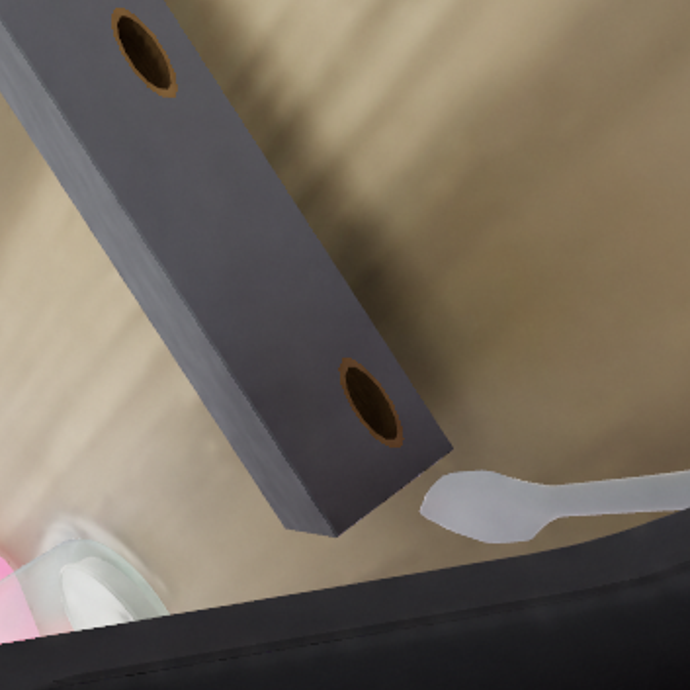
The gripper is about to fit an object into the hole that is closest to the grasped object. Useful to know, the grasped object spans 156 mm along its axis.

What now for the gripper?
Swing the object's rear end 4° toward the bottom of the picture and 13° to the near side, pivoting on its leading end. Move the object 11.0 mm toward the top of the picture and 2.2 mm to the far side. Then push it straight in.
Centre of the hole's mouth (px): [371, 403]
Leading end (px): [421, 512]
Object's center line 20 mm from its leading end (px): [548, 501]
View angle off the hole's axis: 17°
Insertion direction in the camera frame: [-0.33, 0.18, 0.92]
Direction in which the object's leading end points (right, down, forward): [-0.53, 0.24, 0.81]
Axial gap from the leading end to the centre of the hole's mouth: 22.9 mm
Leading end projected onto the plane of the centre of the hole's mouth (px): [353, 506]
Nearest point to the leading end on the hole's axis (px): [440, 393]
